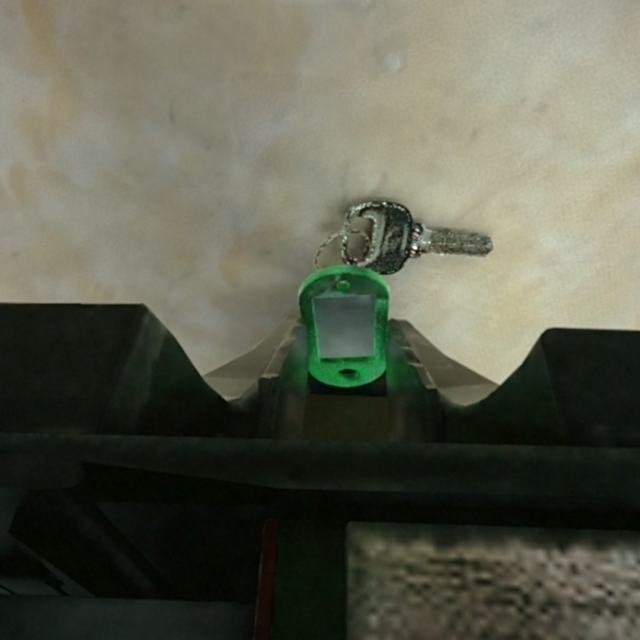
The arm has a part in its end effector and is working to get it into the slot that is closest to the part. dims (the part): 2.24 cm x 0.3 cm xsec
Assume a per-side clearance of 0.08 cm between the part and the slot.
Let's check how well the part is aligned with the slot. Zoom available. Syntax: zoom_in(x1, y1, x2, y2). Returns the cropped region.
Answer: zoom_in(210, 230, 430, 450)
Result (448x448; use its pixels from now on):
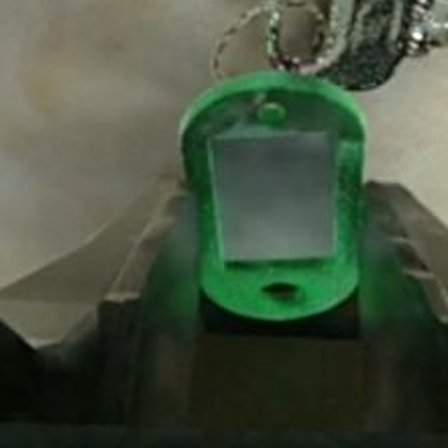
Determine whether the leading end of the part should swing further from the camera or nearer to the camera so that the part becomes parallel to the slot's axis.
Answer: further
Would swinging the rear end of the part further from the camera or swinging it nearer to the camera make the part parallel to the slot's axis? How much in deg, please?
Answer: nearer, 4.8 degrees
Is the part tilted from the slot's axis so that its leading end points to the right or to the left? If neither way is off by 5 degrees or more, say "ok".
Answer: ok
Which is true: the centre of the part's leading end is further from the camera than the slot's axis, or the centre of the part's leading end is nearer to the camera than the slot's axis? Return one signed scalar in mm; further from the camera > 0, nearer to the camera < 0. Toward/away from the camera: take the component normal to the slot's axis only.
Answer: 0.3
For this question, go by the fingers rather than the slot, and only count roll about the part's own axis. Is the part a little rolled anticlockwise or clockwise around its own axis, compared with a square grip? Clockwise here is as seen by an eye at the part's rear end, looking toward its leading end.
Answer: anticlockwise
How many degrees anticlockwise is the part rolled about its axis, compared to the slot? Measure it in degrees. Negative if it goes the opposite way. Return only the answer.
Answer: 5.9
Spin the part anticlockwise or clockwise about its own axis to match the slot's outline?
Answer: clockwise
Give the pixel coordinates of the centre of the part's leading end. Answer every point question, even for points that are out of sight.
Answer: (281, 312)
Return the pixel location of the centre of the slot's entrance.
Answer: (279, 323)
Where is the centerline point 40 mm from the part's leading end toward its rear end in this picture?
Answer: (272, 131)
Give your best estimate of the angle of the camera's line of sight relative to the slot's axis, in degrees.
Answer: 26.8 degrees
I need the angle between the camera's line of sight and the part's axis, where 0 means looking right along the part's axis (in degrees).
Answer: 32.2 degrees
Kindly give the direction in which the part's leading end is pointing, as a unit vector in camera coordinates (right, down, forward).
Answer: [0.06, 0.62, 0.78]
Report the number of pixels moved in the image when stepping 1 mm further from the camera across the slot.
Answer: 6.2
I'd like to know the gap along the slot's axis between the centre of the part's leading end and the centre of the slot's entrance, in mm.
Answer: 2.8 mm
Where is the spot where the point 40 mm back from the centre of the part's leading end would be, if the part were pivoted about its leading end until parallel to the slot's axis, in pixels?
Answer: (268, 154)
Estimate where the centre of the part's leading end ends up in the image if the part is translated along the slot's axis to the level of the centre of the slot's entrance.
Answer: (281, 321)
